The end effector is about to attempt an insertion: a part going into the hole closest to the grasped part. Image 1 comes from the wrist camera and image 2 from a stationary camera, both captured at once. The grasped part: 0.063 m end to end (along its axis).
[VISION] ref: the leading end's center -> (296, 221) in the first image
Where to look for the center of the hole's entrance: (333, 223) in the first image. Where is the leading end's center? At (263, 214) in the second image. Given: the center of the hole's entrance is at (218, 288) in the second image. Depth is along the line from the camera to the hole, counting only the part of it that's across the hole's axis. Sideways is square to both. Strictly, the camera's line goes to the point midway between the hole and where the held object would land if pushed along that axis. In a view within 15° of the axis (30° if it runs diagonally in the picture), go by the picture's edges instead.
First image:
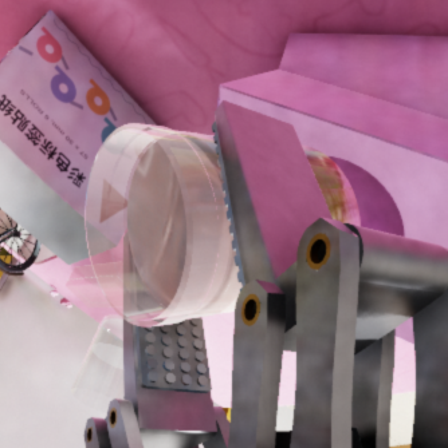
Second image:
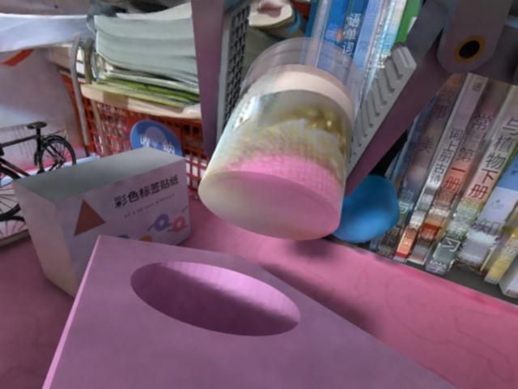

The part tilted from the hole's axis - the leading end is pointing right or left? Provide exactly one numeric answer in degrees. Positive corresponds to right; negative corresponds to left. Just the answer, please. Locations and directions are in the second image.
-4
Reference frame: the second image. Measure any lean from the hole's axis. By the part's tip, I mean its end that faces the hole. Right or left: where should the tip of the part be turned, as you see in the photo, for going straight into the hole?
right
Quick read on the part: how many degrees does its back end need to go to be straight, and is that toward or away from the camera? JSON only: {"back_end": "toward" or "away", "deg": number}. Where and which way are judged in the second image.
{"back_end": "toward", "deg": 21}
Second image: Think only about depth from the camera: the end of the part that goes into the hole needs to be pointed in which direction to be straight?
Away from the camera
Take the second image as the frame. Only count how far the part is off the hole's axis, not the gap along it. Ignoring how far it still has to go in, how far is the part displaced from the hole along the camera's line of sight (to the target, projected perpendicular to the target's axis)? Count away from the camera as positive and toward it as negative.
+7.2 mm
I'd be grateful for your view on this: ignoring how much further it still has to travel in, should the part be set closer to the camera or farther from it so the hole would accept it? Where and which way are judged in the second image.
closer
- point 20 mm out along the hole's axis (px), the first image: (306, 244)
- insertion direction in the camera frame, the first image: [0.60, -0.19, 0.78]
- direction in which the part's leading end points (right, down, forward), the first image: [0.76, 0.12, 0.63]
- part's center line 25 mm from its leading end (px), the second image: (280, 160)
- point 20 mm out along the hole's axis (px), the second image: (233, 228)
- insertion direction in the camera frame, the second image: [-0.24, 0.97, -0.08]
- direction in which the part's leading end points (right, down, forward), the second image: [-0.28, 0.86, -0.44]
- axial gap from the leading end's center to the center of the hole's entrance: 26.8 mm
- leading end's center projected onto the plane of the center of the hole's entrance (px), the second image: (245, 288)
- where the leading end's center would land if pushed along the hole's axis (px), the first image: (334, 195)
